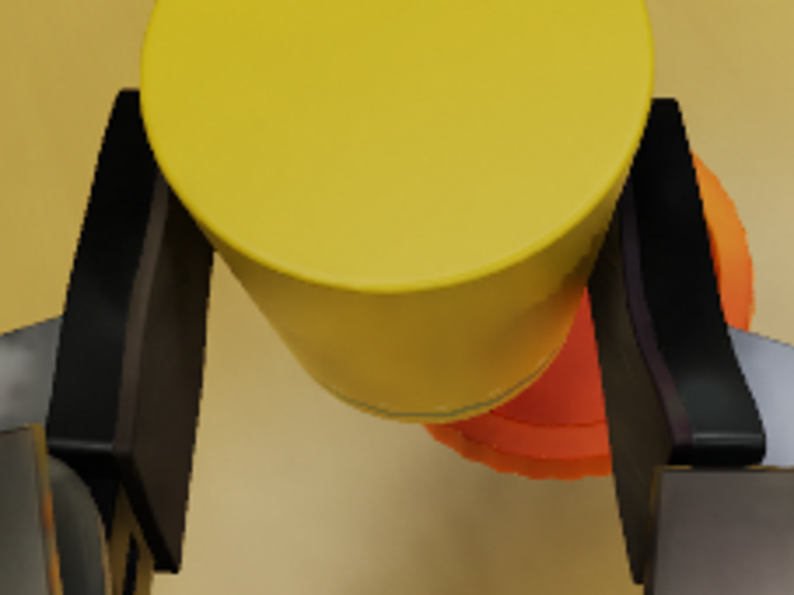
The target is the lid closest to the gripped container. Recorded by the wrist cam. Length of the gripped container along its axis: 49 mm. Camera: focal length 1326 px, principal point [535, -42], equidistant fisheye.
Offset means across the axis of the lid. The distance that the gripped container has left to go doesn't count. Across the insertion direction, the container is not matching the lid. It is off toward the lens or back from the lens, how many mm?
Toward the lens, 5.0 mm.
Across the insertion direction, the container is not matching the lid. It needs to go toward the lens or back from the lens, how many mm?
Back from the lens, 5.0 mm.
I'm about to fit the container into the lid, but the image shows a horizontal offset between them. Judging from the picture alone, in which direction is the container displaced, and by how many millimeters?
Left, 15.8 mm.
